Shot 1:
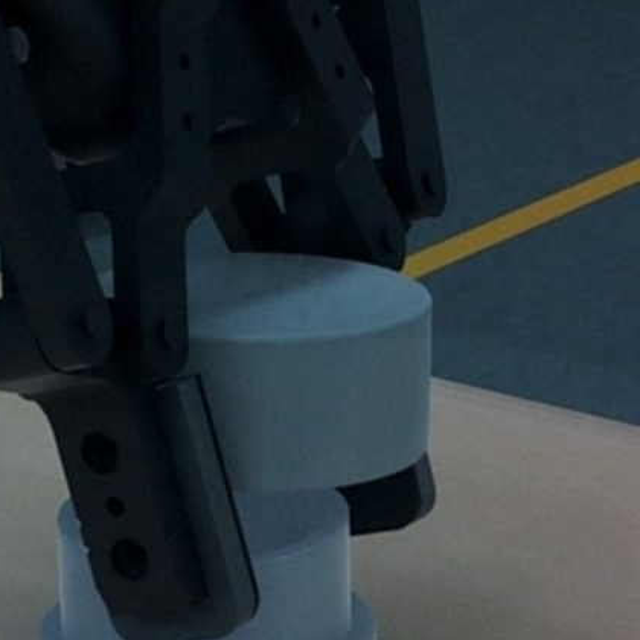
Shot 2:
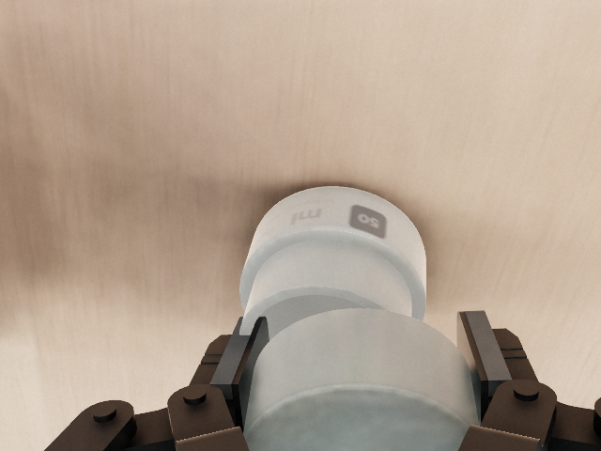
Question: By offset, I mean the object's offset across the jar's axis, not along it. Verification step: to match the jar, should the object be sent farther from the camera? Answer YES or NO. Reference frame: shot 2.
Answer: NO

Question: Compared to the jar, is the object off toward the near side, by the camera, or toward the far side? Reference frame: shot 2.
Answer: Toward the far side, 1.7 mm.

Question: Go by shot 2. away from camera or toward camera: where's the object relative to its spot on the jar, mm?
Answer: away from camera, 1.7 mm

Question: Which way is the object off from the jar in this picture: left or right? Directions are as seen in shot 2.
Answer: right

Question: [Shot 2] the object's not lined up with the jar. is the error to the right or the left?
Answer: to the right

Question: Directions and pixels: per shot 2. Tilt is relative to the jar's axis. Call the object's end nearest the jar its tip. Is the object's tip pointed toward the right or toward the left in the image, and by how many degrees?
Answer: Toward the left, 4°

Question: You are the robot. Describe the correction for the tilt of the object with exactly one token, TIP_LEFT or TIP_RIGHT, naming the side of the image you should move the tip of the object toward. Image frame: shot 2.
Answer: TIP_RIGHT
